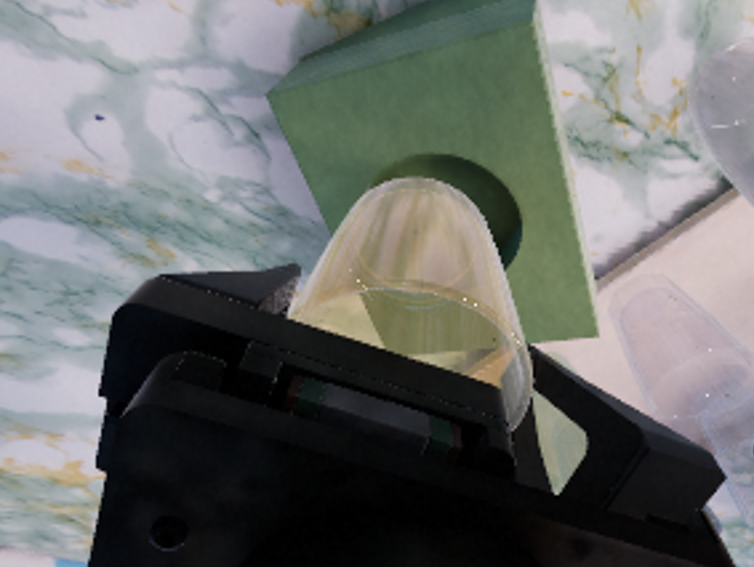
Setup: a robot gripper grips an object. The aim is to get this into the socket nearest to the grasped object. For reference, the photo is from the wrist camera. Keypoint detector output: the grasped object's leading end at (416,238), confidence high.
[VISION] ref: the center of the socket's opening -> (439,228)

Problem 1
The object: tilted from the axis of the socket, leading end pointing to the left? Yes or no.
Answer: yes

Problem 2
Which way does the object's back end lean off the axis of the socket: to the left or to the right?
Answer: right

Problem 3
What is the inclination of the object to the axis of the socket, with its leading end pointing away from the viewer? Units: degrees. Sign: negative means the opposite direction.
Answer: 4

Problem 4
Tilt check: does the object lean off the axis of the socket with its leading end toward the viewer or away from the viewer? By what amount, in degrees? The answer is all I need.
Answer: away, 4°

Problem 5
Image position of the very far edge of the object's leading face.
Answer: (401,291)

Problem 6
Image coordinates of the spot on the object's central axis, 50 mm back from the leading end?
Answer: (407,322)

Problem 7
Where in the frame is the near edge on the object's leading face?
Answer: (433,177)

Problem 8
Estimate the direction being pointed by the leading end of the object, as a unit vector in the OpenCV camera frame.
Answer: [0.06, -0.56, 0.82]

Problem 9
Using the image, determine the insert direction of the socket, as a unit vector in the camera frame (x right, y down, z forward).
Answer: [0.19, -0.58, 0.79]

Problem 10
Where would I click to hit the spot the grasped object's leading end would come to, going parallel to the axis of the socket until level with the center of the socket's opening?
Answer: (420,224)

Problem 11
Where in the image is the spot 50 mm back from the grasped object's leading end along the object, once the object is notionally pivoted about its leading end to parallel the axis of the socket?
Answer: (387,324)
